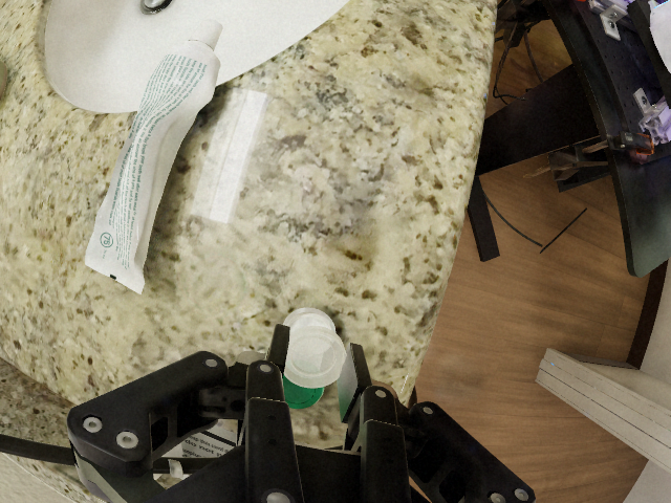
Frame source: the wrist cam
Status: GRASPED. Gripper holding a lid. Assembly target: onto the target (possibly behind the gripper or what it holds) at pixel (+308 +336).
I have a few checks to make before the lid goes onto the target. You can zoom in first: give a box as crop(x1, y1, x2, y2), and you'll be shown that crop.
crop(250, 270, 390, 410)
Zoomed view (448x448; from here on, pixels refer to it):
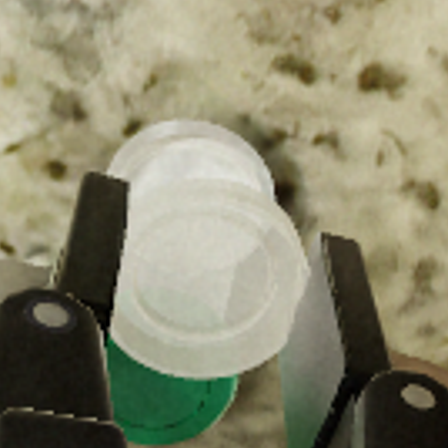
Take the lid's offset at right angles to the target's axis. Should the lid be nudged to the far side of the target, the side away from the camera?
Yes
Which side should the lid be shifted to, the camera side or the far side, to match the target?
The far side, 1 mm.
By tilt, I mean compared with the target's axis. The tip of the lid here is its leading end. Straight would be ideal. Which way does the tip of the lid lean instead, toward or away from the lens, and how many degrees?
Toward the lens, 10°
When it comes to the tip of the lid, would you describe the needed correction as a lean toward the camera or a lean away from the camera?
Away
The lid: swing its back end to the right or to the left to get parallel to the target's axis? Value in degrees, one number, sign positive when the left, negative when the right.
1
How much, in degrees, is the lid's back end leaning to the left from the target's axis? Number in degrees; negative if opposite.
-1
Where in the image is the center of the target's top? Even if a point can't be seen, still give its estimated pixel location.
(188, 211)
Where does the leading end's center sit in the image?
(202, 267)
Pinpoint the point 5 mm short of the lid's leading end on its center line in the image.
(202, 284)
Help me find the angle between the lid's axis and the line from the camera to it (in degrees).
31 degrees
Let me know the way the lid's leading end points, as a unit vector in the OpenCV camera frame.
[-0.07, -0.23, 0.97]
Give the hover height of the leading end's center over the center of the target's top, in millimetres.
31 mm
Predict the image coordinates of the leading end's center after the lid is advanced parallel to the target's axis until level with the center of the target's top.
(203, 206)
